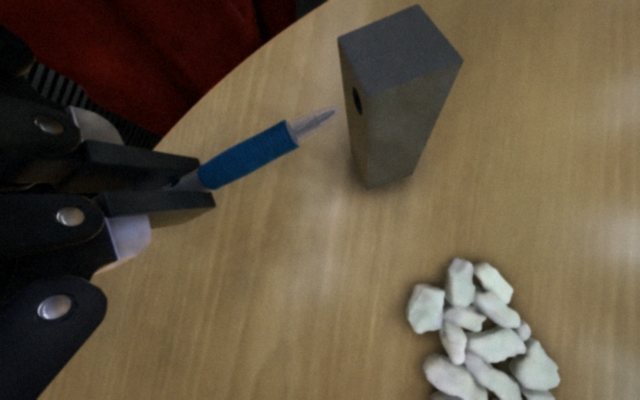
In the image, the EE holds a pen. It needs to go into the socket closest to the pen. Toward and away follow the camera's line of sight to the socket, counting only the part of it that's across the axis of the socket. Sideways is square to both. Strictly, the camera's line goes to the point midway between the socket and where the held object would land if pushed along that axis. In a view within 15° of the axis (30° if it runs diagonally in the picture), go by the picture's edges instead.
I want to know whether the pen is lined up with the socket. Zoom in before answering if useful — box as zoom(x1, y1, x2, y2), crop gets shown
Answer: zoom(220, 40, 380, 200)
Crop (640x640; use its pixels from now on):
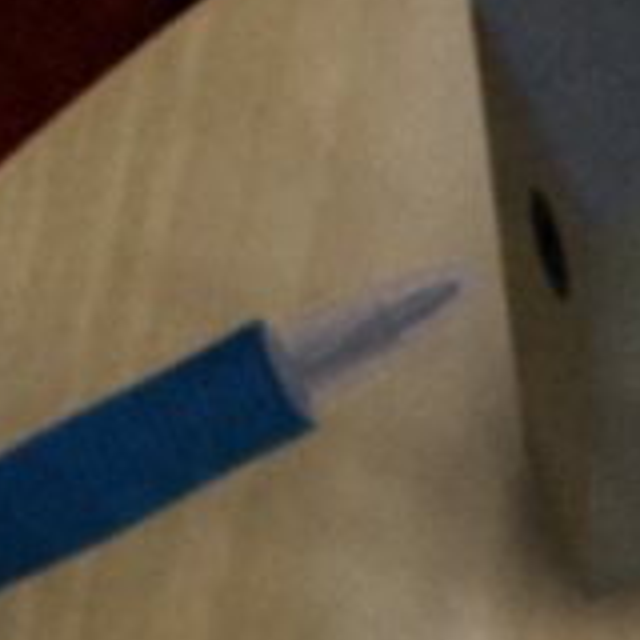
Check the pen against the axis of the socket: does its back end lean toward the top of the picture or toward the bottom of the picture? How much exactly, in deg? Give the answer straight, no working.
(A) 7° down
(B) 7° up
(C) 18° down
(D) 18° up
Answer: A
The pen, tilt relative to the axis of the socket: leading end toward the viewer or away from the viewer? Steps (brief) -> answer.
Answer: If it were straight, the pen would be seen about 83° from end-on
It's seen about 90° from end-on
Its back end leans 90 - 83 = 7° away from the viewer, so its leading end points toward the viewer
=> toward
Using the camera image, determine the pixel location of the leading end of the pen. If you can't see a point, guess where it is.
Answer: x=475, y=276
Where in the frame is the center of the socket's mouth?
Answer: x=549, y=246
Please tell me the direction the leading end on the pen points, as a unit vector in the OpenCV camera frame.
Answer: [0.89, -0.39, -0.24]
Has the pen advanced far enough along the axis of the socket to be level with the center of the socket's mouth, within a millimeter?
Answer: no
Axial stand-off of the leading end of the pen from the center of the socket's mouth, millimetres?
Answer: 6.5 mm
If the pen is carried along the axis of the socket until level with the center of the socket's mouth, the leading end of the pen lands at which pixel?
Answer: x=548, y=248
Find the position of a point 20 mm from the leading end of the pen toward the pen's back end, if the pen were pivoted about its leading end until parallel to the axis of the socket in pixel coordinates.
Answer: x=257, y=361
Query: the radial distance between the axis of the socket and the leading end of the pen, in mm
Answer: 0.3
